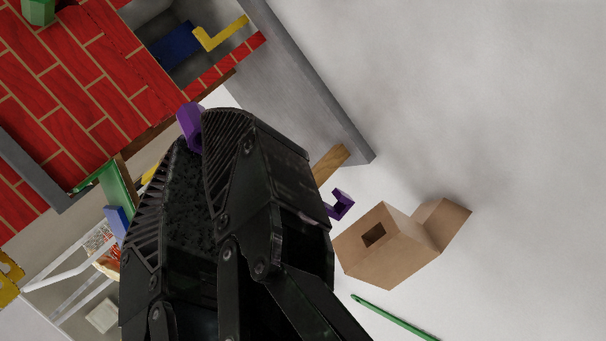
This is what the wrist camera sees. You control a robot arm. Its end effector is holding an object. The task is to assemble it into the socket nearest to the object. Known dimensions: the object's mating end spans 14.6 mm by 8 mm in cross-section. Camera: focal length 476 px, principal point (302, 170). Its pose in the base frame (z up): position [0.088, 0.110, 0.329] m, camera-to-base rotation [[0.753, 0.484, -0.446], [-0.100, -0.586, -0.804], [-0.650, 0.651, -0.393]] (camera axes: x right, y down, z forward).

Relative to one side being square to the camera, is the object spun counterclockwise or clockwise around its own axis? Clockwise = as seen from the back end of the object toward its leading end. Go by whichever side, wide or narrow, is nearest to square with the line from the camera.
clockwise
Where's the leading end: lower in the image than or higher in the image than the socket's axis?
higher
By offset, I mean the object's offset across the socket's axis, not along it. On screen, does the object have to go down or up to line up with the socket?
Down
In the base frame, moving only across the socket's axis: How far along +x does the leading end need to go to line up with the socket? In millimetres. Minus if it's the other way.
2
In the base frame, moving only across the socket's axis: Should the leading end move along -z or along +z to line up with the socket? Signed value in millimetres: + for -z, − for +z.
-5
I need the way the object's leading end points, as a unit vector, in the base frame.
[0.41, -0.80, -0.43]
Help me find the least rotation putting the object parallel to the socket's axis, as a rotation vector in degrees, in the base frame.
[0, 2, -4]
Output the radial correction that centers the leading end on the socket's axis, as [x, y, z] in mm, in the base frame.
[1.9, -2.1, 5.3]
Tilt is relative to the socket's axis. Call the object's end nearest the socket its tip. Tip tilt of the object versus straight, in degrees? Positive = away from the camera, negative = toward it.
-4°
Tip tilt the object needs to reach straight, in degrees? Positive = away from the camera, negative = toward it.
+4°
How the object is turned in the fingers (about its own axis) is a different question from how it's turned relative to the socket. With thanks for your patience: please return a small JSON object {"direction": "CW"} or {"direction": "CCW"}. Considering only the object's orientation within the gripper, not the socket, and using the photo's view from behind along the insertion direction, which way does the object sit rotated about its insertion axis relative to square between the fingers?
{"direction": "CCW"}
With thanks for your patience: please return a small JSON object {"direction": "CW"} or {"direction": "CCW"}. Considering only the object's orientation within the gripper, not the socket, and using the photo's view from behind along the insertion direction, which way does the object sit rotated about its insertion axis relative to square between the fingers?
{"direction": "CCW"}
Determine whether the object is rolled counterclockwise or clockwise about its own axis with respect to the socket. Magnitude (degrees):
counterclockwise, 11°
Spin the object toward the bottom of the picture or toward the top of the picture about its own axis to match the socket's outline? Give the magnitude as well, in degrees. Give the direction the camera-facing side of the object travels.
down, 11°
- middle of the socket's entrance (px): (373, 234)
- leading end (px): (344, 208)
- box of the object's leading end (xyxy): [332, 194, 355, 221]
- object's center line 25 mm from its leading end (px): (315, 192)
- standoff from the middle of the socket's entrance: 35 mm
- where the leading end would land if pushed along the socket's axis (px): (376, 225)
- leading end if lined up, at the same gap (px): (341, 218)
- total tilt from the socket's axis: 4°
